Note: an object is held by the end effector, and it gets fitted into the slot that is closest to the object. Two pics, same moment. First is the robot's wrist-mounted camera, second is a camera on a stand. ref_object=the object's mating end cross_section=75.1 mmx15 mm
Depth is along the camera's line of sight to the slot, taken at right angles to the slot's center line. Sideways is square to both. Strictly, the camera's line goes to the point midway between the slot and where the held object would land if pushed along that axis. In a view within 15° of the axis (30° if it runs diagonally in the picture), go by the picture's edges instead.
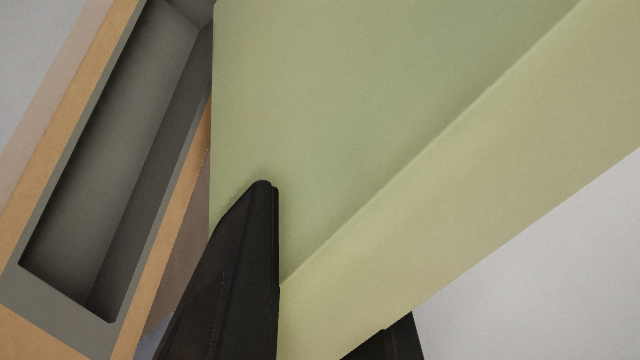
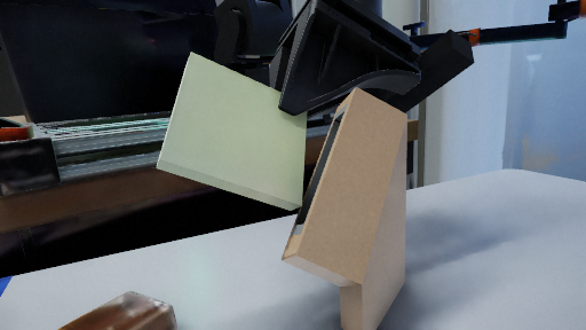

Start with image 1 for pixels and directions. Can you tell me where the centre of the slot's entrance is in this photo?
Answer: (151, 101)

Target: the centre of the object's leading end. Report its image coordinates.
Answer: (249, 165)

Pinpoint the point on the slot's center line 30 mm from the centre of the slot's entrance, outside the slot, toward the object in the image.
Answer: (251, 16)

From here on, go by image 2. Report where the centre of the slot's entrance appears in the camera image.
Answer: (321, 165)

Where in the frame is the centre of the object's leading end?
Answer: (299, 154)

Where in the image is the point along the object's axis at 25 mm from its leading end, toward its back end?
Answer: (262, 142)

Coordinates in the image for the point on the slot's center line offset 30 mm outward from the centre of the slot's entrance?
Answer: (274, 142)

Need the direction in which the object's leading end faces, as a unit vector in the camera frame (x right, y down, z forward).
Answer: [0.89, 0.28, 0.36]

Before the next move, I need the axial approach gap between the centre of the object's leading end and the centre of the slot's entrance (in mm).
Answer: 11.2

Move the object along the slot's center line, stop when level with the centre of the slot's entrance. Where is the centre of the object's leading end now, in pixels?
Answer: (315, 162)

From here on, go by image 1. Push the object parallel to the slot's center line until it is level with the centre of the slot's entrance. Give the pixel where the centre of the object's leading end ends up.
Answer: (213, 187)

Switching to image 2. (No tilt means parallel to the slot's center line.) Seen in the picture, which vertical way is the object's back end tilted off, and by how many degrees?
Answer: Down, 7.5°

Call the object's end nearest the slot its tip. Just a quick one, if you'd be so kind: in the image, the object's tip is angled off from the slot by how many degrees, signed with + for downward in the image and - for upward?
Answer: -7.5°

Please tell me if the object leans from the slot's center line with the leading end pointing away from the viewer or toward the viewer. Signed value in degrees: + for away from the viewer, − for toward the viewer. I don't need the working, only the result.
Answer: 13.2

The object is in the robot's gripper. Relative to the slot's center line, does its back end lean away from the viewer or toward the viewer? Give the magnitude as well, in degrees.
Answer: 13.2° toward

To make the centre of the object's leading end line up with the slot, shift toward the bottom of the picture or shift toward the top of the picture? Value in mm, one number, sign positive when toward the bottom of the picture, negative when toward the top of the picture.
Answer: 0.3

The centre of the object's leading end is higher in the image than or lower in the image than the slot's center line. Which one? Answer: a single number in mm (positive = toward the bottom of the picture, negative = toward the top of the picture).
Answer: -0.3

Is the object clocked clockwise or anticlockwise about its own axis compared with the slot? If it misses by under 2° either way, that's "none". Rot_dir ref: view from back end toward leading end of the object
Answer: anticlockwise

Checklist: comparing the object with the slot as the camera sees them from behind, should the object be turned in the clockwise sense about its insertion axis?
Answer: Yes

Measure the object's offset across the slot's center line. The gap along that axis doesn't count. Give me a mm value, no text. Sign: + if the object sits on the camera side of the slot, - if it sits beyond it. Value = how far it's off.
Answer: -18.0
